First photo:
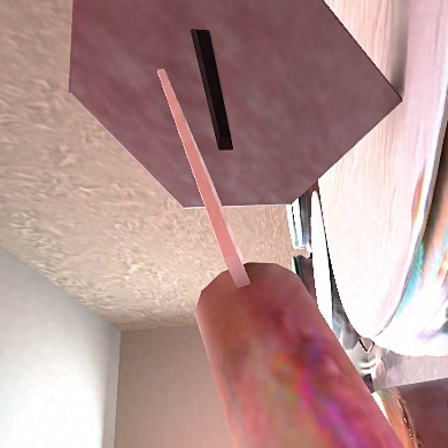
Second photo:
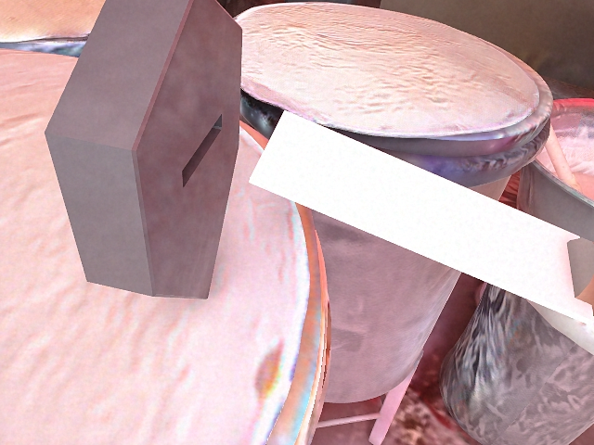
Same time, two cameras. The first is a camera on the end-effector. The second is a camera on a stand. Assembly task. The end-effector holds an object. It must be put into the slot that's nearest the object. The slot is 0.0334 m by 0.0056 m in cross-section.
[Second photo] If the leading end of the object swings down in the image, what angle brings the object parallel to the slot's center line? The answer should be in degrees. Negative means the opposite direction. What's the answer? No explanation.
12

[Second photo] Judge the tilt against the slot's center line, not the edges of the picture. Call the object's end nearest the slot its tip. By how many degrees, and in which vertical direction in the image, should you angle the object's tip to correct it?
12° down

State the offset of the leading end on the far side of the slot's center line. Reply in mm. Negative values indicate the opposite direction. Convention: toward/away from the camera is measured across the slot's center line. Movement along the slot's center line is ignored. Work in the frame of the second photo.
-8.5

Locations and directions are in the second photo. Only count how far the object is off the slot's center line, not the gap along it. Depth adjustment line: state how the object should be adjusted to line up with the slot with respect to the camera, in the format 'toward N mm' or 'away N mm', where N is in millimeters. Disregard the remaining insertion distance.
away 8.5 mm

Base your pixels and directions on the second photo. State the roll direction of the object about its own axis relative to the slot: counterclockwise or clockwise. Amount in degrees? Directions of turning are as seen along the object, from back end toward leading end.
Counterclockwise, 9°

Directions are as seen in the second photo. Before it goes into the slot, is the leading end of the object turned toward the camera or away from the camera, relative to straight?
toward

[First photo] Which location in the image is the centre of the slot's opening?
(214, 96)

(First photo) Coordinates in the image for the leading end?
(186, 129)

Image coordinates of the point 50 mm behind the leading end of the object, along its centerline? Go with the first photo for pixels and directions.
(219, 202)

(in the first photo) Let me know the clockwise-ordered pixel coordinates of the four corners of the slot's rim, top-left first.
(190, 28), (209, 30), (233, 150), (218, 150)

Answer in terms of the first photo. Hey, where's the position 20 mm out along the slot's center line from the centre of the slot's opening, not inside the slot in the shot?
(210, 112)

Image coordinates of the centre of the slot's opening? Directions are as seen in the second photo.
(204, 147)

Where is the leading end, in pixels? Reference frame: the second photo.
(267, 143)

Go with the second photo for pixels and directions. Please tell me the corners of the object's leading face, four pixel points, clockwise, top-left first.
(284, 109), (283, 114), (248, 182), (250, 177)

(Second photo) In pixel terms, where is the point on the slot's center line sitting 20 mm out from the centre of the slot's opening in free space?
(270, 161)

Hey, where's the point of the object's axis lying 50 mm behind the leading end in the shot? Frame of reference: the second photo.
(435, 217)

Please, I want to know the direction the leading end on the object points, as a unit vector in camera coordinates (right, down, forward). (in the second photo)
[-0.92, -0.40, -0.06]

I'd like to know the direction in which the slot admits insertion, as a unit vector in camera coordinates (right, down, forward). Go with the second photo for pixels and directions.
[-0.98, -0.21, 0.07]

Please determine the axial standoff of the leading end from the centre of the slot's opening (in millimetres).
19.7 mm

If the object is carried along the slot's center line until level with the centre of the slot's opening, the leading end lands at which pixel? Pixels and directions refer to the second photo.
(197, 129)

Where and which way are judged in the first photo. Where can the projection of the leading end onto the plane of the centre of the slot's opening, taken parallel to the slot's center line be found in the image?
(192, 111)
